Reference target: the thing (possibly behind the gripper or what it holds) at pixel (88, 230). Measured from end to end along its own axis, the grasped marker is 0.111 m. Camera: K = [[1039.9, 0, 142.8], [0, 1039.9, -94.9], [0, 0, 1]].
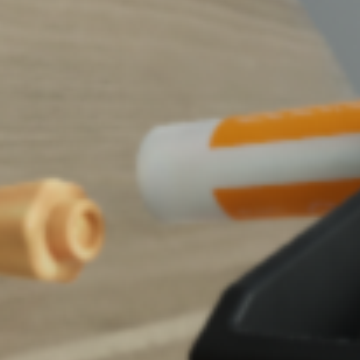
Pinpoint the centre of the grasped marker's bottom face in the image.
(165,174)
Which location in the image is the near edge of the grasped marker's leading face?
(134,174)
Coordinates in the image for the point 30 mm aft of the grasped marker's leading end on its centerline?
(304,162)
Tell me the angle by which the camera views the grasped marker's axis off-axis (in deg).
51 deg
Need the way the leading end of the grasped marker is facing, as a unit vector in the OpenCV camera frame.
[-0.76, 0.23, 0.61]
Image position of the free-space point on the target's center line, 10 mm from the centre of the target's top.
(131,230)
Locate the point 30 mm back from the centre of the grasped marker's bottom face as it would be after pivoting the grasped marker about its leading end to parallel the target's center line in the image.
(309,168)
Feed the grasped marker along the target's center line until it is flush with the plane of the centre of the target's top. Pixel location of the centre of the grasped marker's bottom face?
(116,176)
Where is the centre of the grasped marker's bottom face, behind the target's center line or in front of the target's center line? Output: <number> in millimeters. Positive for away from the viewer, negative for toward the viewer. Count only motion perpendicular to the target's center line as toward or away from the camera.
8.4
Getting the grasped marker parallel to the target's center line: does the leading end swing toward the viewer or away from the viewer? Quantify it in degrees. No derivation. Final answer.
Toward, 3 deg
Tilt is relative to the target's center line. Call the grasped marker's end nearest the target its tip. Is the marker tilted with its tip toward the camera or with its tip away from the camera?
It's tilted 3° with its tip away from the camera.
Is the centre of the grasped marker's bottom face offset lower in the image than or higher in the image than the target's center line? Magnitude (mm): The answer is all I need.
Higher, 9.6 mm
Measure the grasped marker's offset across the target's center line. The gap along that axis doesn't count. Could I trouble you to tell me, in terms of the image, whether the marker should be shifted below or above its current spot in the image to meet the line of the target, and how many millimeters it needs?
Below, 9.6 mm
